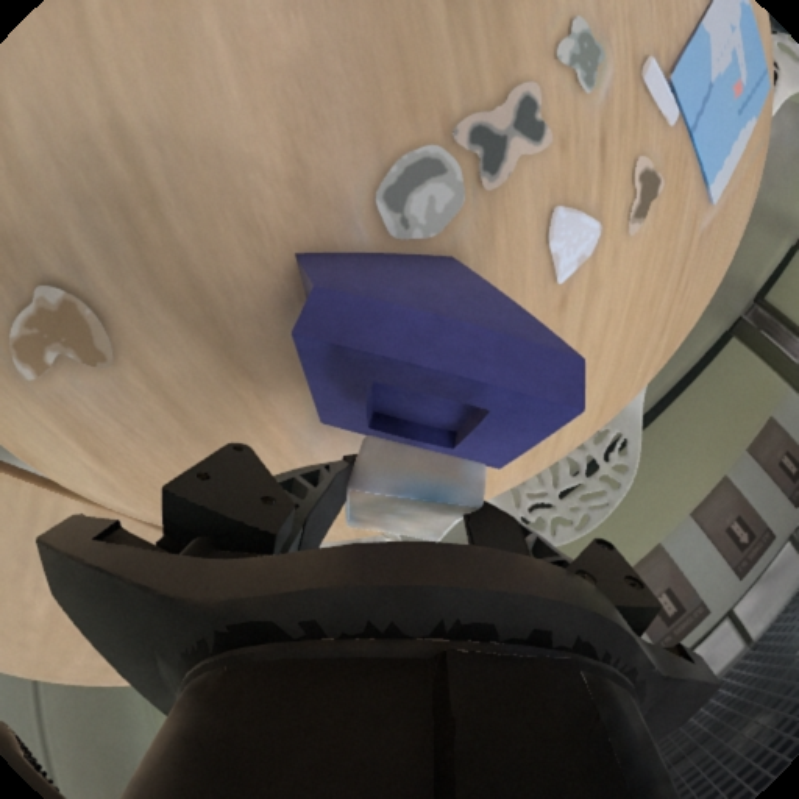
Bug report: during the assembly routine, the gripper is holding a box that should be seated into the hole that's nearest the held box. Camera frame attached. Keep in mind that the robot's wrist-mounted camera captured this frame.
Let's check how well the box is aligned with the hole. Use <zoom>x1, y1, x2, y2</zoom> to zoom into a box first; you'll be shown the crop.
<zoom>310, 310, 550, 550</zoom>
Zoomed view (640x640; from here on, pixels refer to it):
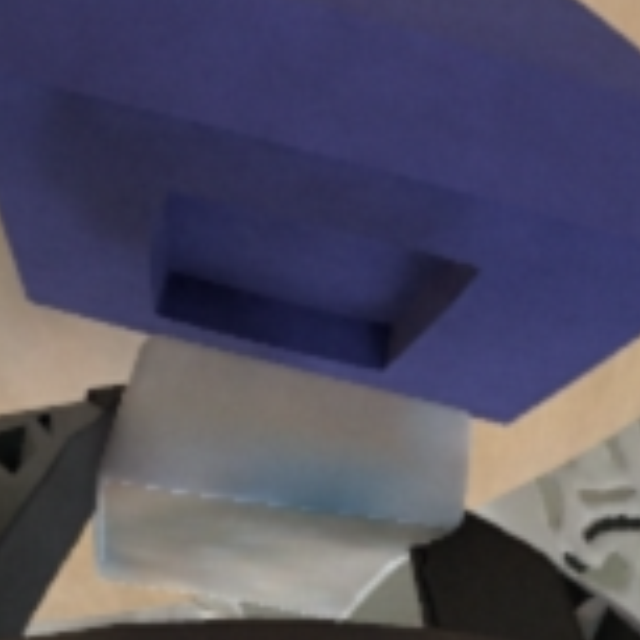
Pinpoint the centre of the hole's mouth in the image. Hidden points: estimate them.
(290, 295)
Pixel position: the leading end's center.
(274, 451)
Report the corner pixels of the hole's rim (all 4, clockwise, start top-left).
(149, 180), (483, 268), (389, 376), (149, 314)
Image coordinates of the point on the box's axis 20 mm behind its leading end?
(250, 557)
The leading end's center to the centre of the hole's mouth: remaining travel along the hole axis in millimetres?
30 mm
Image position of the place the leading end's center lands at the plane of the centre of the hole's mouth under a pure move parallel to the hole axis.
(311, 295)
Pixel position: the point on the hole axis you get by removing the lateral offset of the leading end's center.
(252, 448)
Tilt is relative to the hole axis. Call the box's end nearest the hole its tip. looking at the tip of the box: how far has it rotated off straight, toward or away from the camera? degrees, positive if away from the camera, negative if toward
+13°
